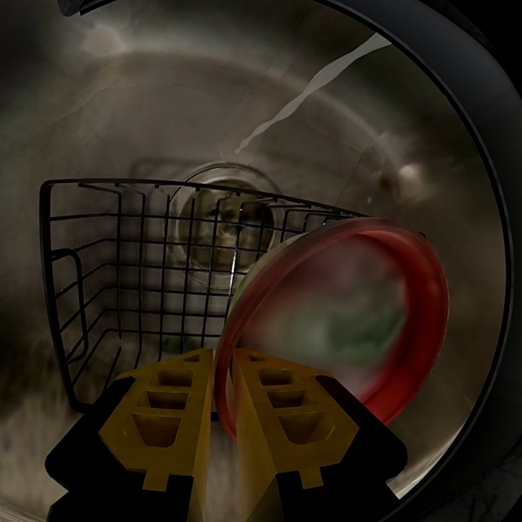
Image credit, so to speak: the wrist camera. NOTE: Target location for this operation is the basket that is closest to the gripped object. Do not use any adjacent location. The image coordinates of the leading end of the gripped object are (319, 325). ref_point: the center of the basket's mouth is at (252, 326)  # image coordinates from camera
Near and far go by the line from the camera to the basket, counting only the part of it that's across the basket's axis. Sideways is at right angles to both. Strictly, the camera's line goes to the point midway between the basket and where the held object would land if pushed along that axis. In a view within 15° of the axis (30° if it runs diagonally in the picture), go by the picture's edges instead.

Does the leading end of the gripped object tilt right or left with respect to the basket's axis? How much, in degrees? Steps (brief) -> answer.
Leading end at (319, 325)
30 mm back along its center line: (347, 354)
If it were straight, that would be at (348, 357)
The difference has a component of 0.1 px left
At about 2.27 px/mm, that's 0.1 / 2.27 = 0.0 mm
Its rear end leans asin(0.0 / 30) = 0° that way
So: 0 degrees
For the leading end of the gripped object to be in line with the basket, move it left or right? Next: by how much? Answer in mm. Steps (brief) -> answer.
Leading end at (319, 325), basket at (252, 326)
Gap along the axis ≈ 35.7 mm
Pushed straight in, it lands at (293, 299)
Its miss has a component of 48.9 px right
Scale that way ≈ 1.55 px/mm
Offset = 48.9 / 1.55 = 31.5 mm
So: left, 31.5 mm
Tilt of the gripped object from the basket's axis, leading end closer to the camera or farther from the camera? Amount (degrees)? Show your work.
If it were straight, the gripped object would be seen about 42° from end-on
It's seen about 38° from end-on
Its rear end leans 42 - 38 = 4° closer to the camera, so its leading end points farther from the camera
So: farther, 4 degrees
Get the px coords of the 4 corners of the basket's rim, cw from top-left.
(50, 183), (417, 234), (358, 397), (76, 402)
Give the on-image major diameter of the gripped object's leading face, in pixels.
183 px
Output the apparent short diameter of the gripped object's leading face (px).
148 px
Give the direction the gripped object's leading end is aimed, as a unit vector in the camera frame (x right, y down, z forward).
[-0.07, -0.30, 0.95]
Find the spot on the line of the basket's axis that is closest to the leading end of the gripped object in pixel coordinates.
(269, 358)
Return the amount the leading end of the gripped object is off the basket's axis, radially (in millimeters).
31.5 mm
